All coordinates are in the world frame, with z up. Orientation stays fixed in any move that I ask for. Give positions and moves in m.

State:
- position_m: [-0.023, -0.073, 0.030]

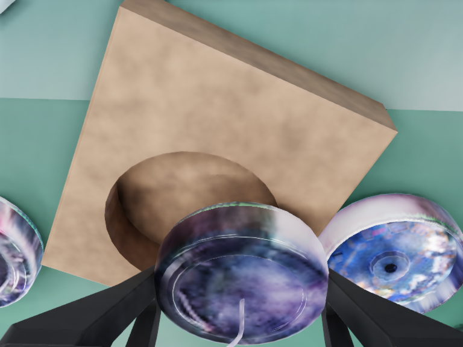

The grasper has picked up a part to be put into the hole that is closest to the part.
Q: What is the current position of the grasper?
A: [-0.023, -0.073, 0.030]

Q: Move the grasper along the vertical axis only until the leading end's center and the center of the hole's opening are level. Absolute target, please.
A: [-0.023, -0.073, 0.025]

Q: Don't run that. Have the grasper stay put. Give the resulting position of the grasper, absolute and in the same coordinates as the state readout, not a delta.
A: [-0.023, -0.073, 0.030]
